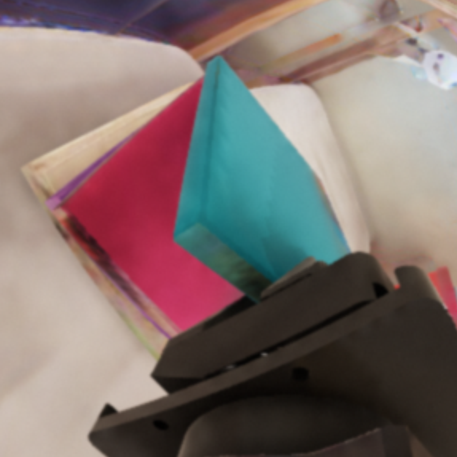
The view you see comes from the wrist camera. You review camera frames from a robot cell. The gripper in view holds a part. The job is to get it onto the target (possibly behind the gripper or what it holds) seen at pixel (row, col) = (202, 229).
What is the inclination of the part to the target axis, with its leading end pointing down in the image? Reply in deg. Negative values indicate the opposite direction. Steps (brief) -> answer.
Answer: Leading end at (278, 200)
10 mm back along its center line: (292, 192)
If it were straight, that would be at (293, 196)
The difference has a component of 3.9 px up in the image
At about 1.63 px/mm, that's 3.9 / 1.63 = 2.4 mm
Its rear end leans asin(2.4 / 10) = 14° that way, so its leading end points down in the image
Answer: 14
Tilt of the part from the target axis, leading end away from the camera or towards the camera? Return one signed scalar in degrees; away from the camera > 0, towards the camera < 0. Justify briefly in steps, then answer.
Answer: If it were straight, the part would be seen about 70° from end-on
It's seen about 76° from end-on
Its rear end leans 76 - 70 = 6° away from the camera, so its leading end points towards the camera
Answer: -6
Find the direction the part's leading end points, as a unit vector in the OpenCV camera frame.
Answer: [-0.82, 0.53, 0.20]
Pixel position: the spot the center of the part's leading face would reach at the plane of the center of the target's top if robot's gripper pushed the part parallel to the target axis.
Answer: (233, 215)
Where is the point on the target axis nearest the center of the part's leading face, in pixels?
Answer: (274, 186)
